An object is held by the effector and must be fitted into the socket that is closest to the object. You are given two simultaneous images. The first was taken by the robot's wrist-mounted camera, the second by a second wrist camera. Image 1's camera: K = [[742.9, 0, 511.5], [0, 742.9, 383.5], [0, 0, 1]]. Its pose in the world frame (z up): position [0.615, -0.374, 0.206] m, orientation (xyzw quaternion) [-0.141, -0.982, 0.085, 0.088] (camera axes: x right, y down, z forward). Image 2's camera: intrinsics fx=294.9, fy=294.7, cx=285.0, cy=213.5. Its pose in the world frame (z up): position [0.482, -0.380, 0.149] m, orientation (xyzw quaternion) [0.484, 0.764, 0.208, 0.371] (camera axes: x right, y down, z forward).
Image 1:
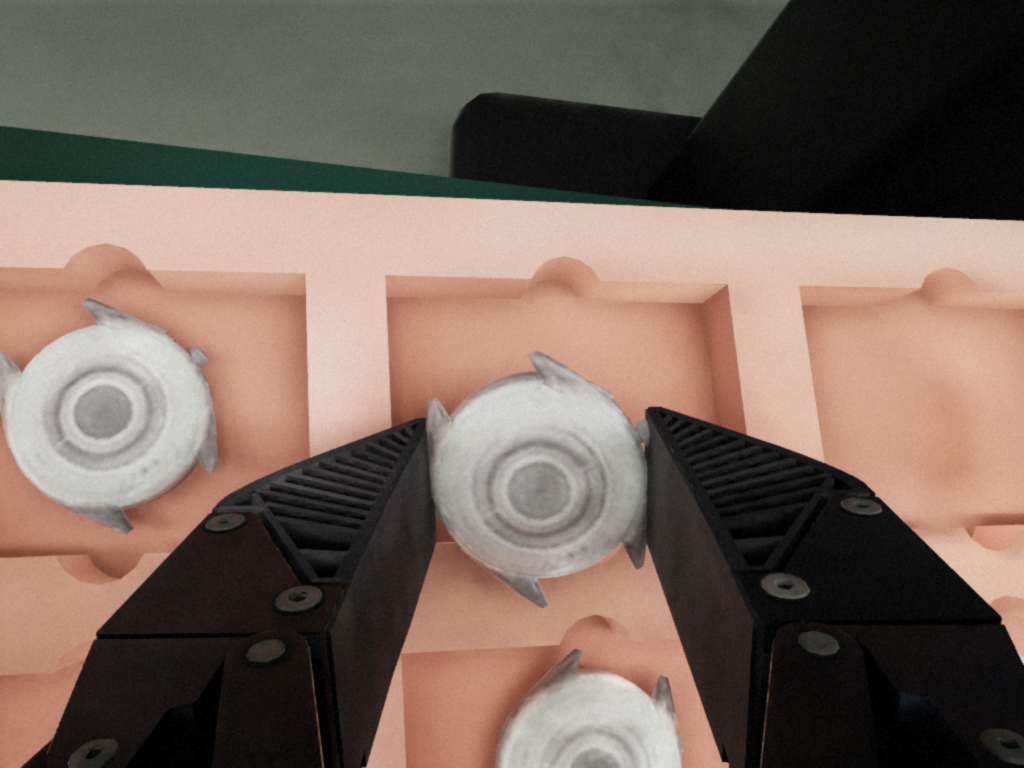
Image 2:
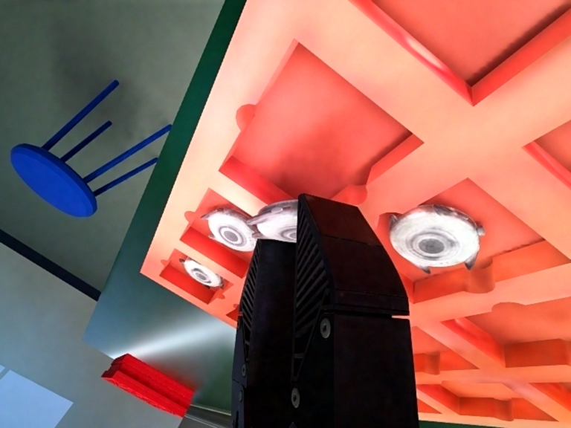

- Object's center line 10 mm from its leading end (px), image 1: (538,490)
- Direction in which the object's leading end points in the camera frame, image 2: [0.03, -0.94, 0.35]
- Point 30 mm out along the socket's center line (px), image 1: (608,380)
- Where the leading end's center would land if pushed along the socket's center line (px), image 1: (524,474)
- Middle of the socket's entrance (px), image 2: (301,159)
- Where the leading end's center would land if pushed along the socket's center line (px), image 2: (313,191)
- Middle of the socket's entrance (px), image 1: (572,405)
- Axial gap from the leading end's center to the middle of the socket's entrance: 16.6 mm
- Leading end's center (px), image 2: (302,214)

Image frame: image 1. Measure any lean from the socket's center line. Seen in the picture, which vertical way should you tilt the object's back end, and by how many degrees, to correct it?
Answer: Up, 28.2°
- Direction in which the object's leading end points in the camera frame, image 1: [0.02, -0.29, 0.96]
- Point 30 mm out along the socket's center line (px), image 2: (276,201)
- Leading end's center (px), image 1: (538,468)

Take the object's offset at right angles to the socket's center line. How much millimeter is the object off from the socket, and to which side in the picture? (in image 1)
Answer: 11.2 mm to the left

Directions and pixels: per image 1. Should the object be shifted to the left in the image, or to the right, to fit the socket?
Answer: It should be shifted to the right.

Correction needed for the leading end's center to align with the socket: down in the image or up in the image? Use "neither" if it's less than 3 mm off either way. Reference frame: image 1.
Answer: Up

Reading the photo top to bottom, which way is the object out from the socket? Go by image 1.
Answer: Toward the bottom

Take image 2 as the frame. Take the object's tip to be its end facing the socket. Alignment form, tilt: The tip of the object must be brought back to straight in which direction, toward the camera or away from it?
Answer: The tip must be brought back 17.2° away from the camera.

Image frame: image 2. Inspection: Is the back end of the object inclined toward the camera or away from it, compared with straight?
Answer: The back end is inclined 17.2° away from the camera.
